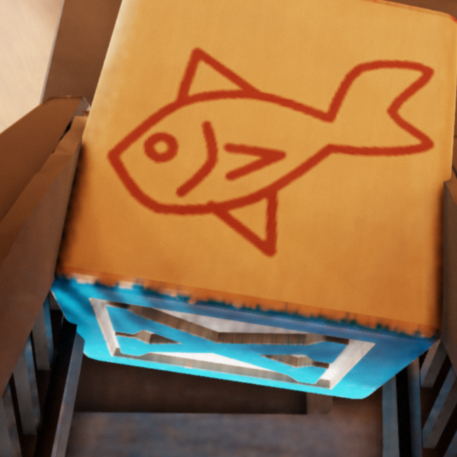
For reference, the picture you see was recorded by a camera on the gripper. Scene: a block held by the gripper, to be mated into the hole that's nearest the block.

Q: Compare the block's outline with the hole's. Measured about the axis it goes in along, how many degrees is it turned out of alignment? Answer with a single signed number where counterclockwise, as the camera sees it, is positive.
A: -8 degrees
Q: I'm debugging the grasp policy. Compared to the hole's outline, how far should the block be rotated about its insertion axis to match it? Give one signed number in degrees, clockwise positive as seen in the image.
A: -8°
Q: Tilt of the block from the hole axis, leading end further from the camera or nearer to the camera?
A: Further
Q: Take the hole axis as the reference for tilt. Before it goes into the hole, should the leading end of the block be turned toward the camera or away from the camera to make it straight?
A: toward
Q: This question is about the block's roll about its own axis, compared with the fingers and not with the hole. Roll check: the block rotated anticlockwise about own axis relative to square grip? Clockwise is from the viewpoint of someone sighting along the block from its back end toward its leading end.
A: No
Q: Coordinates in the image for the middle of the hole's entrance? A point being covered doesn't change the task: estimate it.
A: (199, 285)
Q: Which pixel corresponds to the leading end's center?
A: (250, 246)
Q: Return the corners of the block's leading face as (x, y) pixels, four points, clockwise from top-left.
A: (148, 107), (390, 152), (365, 402), (83, 359)
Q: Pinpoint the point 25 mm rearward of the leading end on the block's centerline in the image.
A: (272, 152)
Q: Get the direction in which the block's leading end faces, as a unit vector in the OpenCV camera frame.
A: [-0.18, 0.42, 0.89]
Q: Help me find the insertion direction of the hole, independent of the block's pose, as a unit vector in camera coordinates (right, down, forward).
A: [-0.19, 0.60, 0.78]
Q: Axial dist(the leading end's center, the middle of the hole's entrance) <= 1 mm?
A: No
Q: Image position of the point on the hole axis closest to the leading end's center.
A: (204, 243)
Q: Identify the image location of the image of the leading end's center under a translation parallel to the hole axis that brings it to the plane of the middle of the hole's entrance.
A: (242, 288)
